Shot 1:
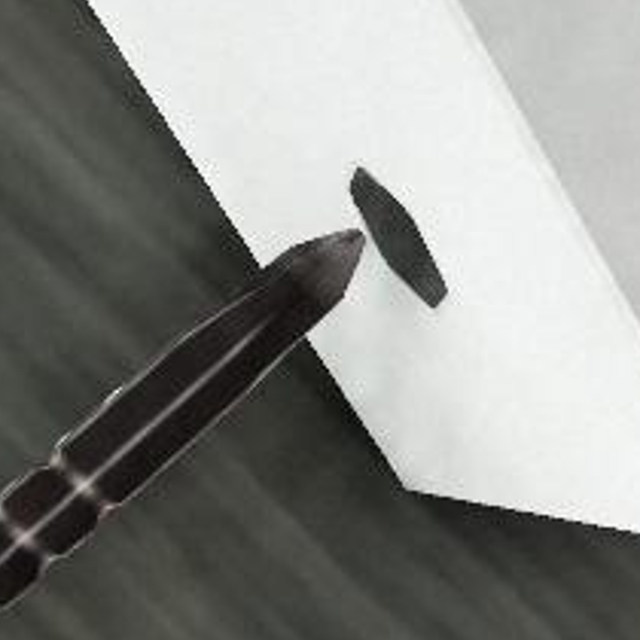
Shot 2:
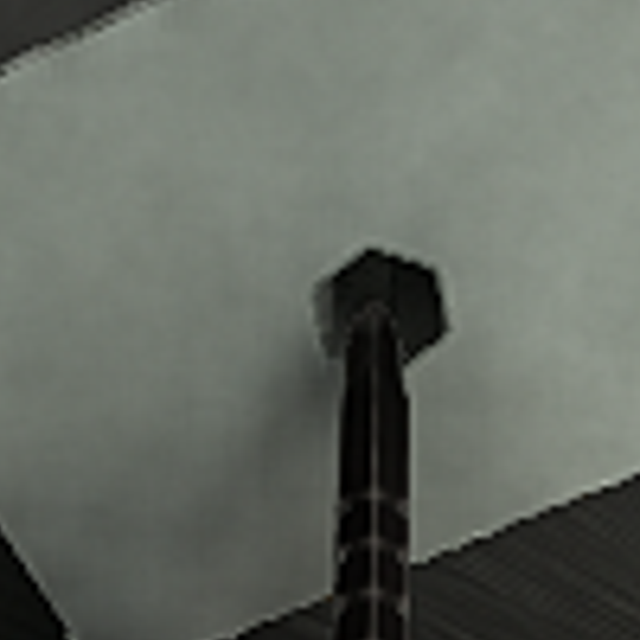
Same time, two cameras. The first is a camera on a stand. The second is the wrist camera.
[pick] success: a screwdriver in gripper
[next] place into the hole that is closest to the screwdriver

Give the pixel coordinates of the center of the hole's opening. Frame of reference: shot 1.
(397, 239)
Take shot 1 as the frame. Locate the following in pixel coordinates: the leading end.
(361, 232)
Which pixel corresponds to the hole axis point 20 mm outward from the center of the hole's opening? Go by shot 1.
(152, 386)
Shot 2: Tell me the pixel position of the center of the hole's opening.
(381, 311)
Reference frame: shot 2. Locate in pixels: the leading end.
(376, 305)
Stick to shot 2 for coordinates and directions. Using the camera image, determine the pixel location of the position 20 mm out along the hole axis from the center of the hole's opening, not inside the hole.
(385, 426)
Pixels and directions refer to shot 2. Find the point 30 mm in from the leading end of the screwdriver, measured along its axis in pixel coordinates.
(371, 561)
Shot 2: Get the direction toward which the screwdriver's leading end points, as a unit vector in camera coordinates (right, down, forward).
[0.00, -0.70, 0.71]
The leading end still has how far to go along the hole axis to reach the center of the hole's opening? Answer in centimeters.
0.21 cm
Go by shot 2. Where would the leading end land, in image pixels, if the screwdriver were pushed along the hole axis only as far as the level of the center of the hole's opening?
(376, 294)
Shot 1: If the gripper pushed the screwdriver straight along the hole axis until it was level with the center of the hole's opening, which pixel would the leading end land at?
(386, 218)
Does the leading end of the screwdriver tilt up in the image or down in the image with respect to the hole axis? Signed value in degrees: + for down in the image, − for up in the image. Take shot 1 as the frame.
-10
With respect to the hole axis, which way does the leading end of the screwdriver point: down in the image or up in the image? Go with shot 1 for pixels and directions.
Up
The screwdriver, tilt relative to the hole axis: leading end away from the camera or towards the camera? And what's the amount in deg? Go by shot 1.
Towards, 8°
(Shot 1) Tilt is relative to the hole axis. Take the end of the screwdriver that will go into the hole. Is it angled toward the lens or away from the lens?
Toward the lens
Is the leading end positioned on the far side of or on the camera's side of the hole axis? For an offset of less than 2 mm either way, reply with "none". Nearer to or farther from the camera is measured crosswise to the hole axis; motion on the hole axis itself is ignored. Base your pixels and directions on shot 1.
none
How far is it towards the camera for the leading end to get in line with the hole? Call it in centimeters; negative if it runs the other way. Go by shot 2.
-0.16
